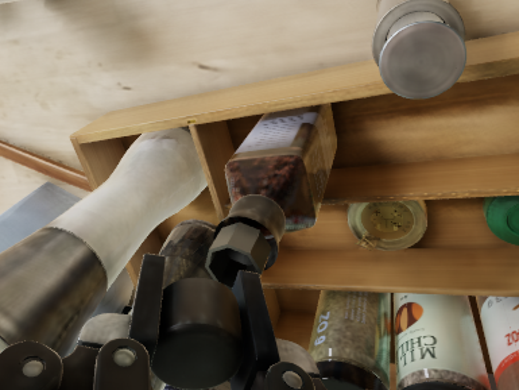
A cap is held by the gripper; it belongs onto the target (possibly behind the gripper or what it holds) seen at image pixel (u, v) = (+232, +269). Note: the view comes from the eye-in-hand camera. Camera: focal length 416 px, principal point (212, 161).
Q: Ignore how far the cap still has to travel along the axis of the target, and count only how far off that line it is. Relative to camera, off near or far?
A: Near
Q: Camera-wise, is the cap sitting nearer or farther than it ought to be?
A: nearer
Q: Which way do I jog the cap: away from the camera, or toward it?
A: away
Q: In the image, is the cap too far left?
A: Yes
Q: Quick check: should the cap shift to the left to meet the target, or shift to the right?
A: It should shift to the right.
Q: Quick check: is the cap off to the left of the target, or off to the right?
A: It's off to the left.
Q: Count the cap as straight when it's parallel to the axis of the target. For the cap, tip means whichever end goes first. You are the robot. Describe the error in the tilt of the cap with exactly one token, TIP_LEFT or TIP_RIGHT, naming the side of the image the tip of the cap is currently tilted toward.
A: TIP_LEFT
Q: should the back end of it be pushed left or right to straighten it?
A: left
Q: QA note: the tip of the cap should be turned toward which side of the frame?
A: Right
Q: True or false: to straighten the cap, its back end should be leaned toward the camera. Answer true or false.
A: false
